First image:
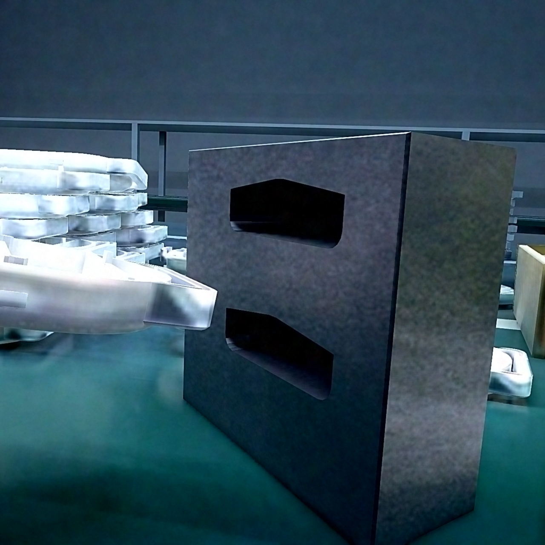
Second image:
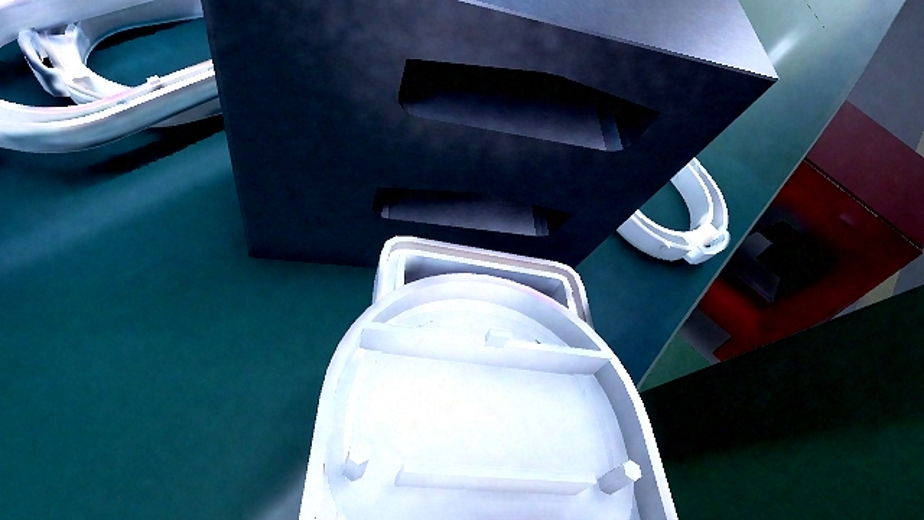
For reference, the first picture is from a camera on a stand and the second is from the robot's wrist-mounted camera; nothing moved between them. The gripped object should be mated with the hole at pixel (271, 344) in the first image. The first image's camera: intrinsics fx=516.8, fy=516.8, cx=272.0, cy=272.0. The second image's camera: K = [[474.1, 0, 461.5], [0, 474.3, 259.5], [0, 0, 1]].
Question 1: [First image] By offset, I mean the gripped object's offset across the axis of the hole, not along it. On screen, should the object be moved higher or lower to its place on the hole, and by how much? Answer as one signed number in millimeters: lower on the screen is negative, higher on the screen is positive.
-17.8 mm
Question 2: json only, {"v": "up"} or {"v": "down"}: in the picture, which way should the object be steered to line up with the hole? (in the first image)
{"v": "down"}
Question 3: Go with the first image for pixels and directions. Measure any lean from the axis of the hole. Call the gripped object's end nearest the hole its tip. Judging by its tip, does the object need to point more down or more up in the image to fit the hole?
up
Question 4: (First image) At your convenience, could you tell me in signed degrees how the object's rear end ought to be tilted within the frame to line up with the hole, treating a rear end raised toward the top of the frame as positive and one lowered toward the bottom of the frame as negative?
-12°
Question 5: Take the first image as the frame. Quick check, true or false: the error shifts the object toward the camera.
False
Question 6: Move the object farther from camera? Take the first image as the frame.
No
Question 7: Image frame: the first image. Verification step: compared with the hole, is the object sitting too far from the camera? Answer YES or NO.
YES
